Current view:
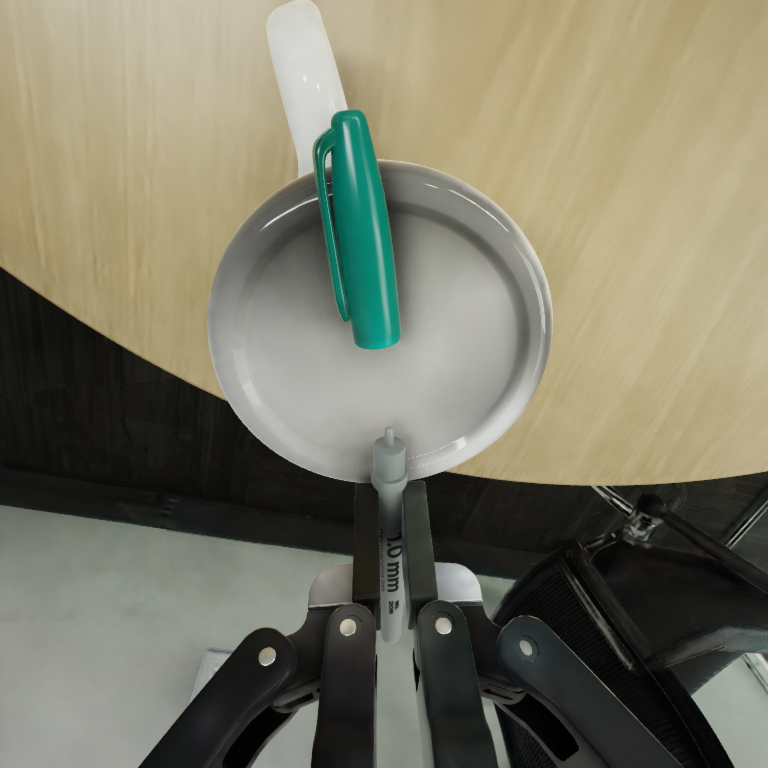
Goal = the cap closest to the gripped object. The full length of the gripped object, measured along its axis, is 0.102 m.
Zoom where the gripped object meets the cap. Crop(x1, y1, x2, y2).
crop(270, 290, 520, 540)
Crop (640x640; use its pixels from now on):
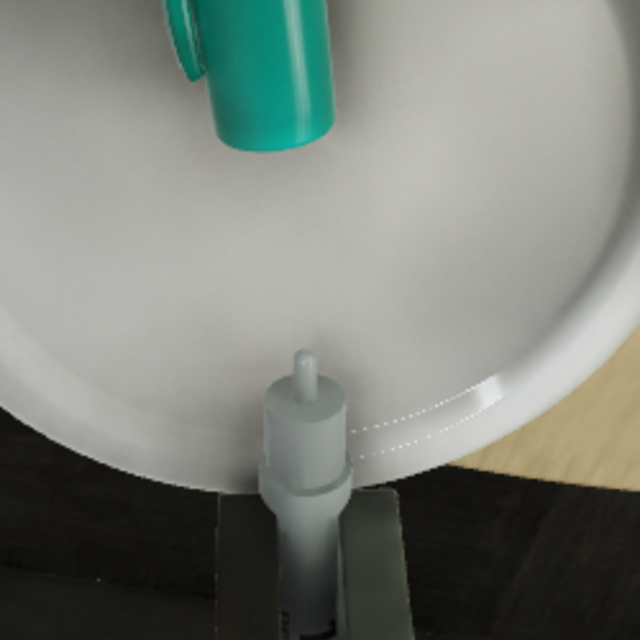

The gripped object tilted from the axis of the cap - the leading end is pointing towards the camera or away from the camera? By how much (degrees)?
0°

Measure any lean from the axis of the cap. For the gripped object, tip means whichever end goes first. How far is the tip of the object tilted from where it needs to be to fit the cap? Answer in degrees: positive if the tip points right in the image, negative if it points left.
+6°

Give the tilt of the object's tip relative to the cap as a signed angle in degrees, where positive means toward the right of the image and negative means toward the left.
+6°

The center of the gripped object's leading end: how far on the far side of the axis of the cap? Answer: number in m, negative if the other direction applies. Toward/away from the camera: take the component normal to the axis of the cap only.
0.000

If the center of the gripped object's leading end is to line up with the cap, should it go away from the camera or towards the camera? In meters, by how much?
0.000 m

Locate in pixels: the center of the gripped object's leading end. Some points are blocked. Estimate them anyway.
(304, 350)

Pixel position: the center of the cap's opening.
(275, 125)

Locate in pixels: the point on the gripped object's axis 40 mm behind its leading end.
(306, 603)

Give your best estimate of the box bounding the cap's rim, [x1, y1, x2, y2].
[222, 103, 328, 149]

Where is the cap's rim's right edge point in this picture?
(328, 118)

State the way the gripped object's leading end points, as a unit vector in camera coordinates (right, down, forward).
[-0.01, -0.87, -0.50]

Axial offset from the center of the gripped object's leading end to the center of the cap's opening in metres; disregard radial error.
0.028 m

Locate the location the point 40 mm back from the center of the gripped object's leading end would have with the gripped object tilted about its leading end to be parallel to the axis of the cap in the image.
(338, 598)

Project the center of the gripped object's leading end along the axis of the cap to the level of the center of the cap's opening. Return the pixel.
(273, 125)
